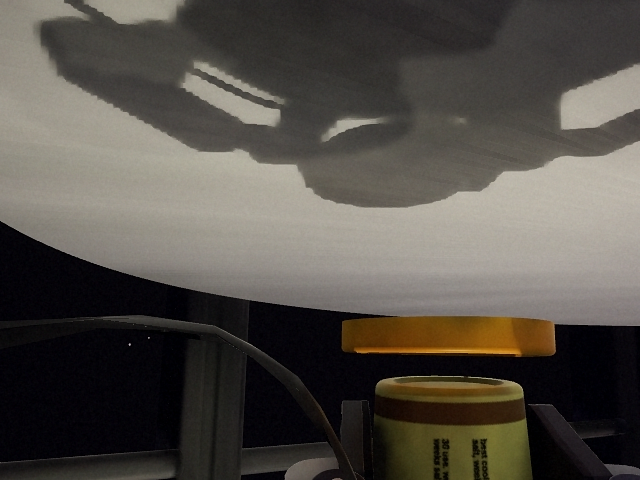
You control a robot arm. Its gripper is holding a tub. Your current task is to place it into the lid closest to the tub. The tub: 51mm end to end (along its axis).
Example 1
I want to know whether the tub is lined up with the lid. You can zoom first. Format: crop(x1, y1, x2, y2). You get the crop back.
crop(320, 180, 620, 480)
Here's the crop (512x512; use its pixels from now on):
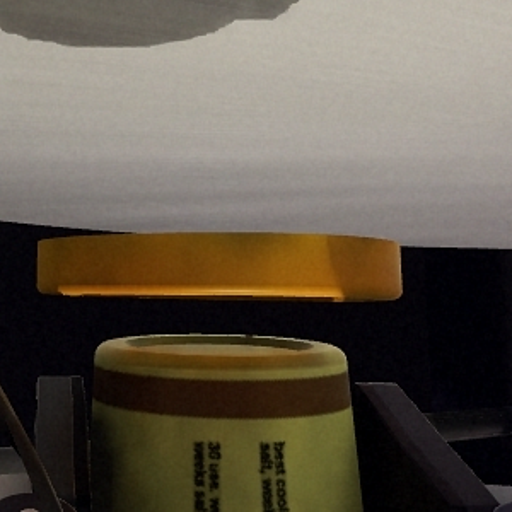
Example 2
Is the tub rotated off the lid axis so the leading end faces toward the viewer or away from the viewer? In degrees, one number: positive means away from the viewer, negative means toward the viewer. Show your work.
If it were straight, the tub would be seen about 91° from end-on
It's seen about 95° from end-on
Its tail end leans 95 - 91 = 4° away from the viewer, so its leading end points toward the viewer
So: -4
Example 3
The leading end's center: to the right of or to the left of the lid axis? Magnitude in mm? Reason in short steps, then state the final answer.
Leading end at (217, 343), lid at (213, 296)
Gap along the axis ≈ 6.9 mm
Pushed straight in, it lands at (216, 297)
Its miss has a component of 3.0 px to the right
Scale that way ≈ 6.85 px/mm
Offset = 3.0 / 6.85 = 0.4 mm
So: 0.4 mm right
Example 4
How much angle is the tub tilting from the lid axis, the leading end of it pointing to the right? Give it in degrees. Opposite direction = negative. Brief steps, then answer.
Leading end at (217, 343)
20 mm back along its center line: (221, 478)
If it were straight, that would be at (219, 480)
The difference has a component of 2.3 px to the right
At about 6.81 px/mm, that's 2.3 / 6.81 = 0.3 mm
Its tail end leans asin(0.3 / 20) = 1° that way, so its leading end points to the left
So: -1
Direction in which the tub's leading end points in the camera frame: [0.00, -0.99, 0.14]
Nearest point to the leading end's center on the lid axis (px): (214, 345)
